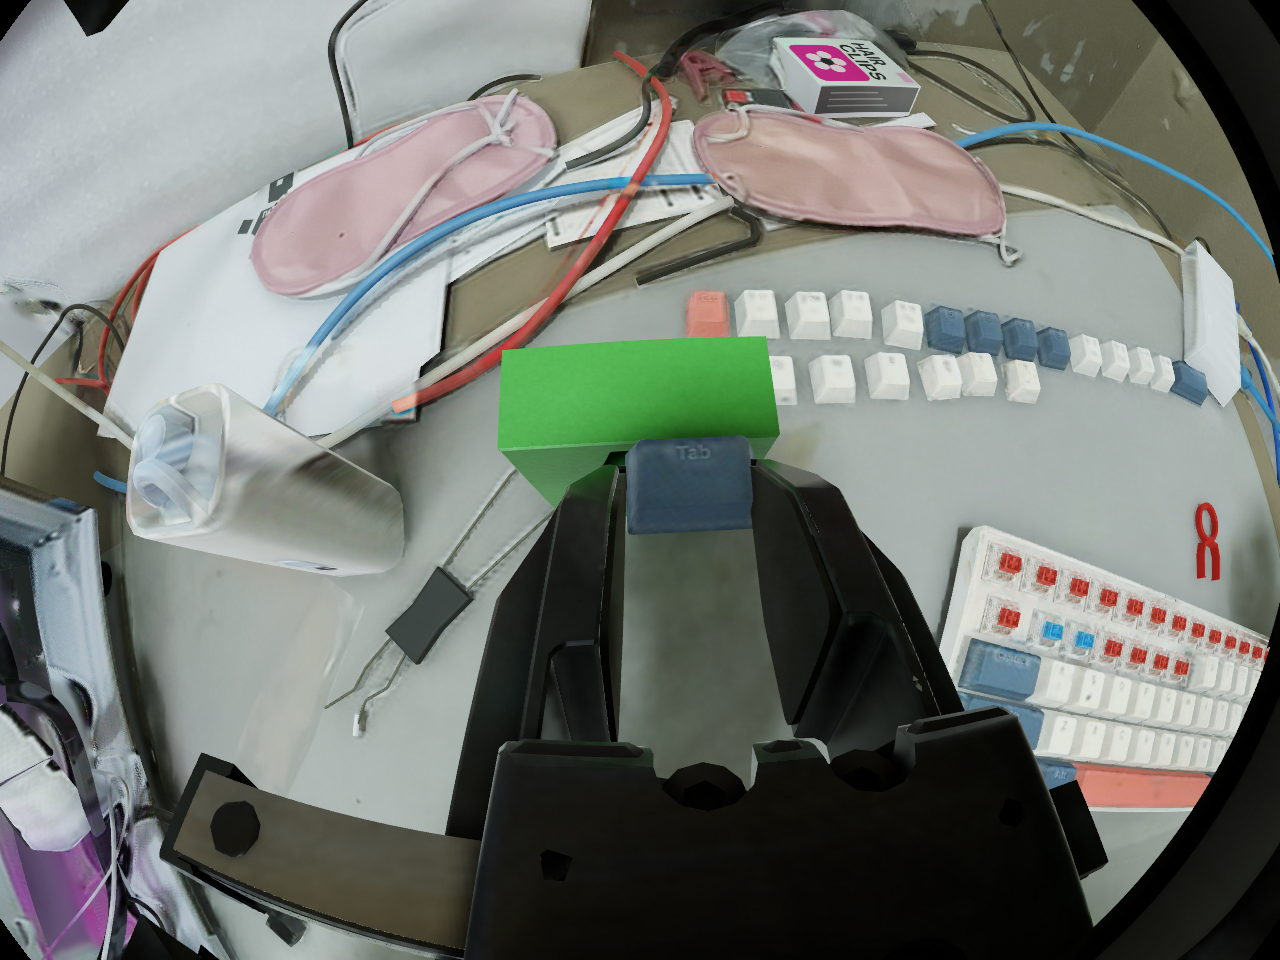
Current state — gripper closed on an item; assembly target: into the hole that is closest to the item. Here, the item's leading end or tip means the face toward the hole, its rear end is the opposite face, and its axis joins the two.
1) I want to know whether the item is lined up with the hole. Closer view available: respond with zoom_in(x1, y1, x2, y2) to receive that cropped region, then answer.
zoom_in(540, 270, 930, 660)
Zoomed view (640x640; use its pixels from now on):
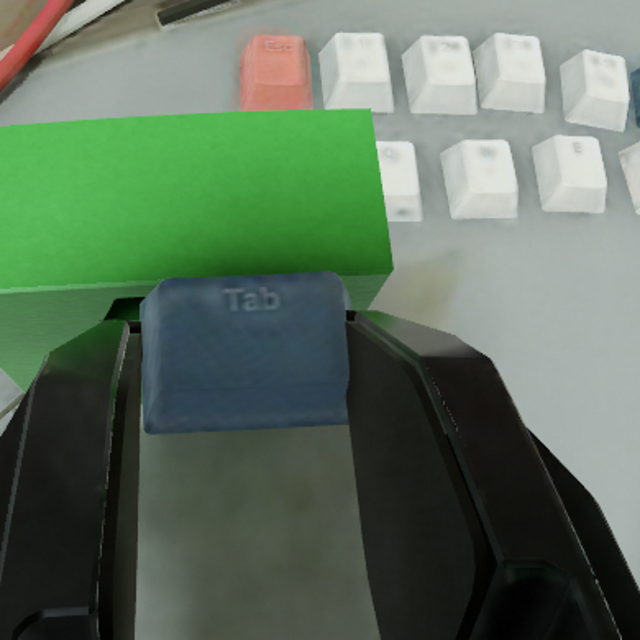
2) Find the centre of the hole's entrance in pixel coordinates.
(205,306)
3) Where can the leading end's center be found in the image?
(247,281)
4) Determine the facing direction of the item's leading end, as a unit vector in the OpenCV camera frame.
[-0.04, -0.95, 0.31]
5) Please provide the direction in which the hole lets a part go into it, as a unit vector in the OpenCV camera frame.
[-0.04, -0.97, 0.25]
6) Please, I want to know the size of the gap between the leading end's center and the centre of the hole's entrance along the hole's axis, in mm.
1.1
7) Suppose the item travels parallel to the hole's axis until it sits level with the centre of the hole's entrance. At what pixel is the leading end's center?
(246,273)
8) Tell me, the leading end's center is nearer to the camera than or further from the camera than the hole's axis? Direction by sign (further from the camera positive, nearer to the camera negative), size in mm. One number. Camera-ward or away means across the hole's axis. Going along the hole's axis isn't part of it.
-13.5
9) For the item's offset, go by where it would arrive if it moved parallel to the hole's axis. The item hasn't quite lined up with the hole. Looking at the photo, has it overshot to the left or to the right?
It has overshot to the right.
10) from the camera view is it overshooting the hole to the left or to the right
to the right
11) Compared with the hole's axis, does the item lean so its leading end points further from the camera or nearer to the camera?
Further
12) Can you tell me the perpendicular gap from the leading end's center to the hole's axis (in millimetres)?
14.7
